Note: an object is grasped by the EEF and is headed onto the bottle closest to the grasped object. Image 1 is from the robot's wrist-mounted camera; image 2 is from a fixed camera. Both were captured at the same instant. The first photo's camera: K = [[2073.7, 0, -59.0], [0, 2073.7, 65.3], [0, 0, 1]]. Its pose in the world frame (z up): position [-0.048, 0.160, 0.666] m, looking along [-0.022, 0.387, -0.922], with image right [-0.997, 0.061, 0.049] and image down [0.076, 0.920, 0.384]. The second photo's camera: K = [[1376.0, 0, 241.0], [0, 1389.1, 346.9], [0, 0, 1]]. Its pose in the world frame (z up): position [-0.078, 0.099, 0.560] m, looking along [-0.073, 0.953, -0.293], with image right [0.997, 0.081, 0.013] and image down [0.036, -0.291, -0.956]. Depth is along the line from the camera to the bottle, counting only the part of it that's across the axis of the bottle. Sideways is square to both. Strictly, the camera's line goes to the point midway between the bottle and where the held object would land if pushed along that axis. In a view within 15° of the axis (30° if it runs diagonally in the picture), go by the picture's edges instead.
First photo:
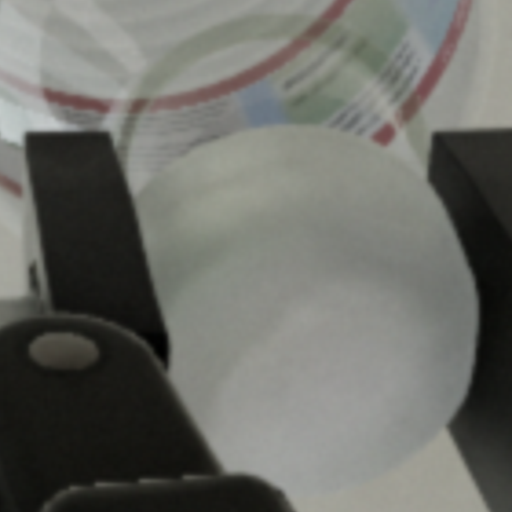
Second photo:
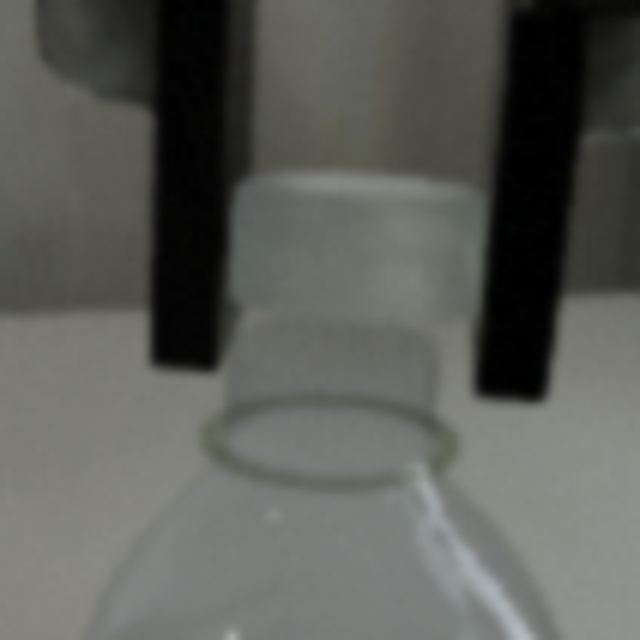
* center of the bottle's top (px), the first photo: (292, 221)
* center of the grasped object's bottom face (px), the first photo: (276, 278)
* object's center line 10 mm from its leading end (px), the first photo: (299, 350)
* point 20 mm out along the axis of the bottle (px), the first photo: (349, 347)
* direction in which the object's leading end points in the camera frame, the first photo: [-0.03, -0.45, 0.89]
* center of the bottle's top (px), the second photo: (332, 344)
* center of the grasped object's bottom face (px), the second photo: (355, 297)
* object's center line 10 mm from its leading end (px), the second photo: (361, 202)
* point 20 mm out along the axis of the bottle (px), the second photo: (339, 153)
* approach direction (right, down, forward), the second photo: [-0.01, 0.96, 0.29]
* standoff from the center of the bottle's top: 4.5 mm
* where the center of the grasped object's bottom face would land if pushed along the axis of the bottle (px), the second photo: (354, 338)
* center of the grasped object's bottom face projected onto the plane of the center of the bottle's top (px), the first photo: (265, 251)
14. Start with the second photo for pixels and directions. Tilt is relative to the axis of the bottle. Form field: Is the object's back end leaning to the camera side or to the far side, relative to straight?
The back end leans 4° to the far side.
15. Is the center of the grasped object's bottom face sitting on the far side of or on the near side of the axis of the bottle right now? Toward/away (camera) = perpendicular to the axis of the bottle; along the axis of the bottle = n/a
far side
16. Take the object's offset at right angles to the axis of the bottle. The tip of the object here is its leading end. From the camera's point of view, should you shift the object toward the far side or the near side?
The near side
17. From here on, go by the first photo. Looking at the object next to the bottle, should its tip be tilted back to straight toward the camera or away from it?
Its tip should be tilted back away from the camera.
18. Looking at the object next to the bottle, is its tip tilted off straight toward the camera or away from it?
Its tip is tilted off toward the camera.
